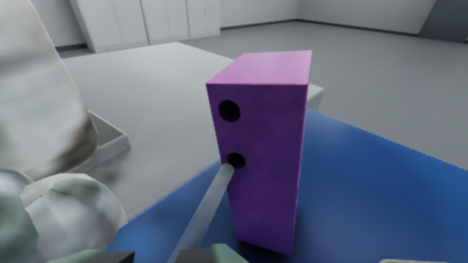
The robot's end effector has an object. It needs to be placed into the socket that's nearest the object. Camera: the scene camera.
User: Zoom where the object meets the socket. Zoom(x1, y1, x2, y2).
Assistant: zoom(160, 140, 260, 240)
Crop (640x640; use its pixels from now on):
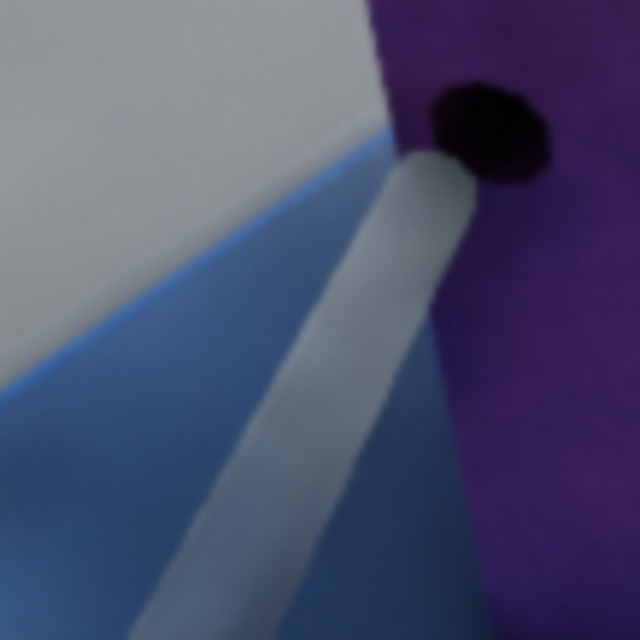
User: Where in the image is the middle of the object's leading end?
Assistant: [440, 176]
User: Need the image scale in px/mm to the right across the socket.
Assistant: 15.3
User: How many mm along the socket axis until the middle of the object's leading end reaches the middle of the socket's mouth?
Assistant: 1.2 mm
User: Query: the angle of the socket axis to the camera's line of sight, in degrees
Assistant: 47
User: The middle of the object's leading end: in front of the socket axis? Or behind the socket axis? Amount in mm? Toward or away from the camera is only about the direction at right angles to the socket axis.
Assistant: 4.5 mm behind
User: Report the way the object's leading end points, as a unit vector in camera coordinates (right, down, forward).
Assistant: [0.33, -0.57, 0.76]
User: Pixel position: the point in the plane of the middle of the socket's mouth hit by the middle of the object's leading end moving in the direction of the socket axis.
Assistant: [446, 163]
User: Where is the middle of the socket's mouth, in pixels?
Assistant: [490, 134]
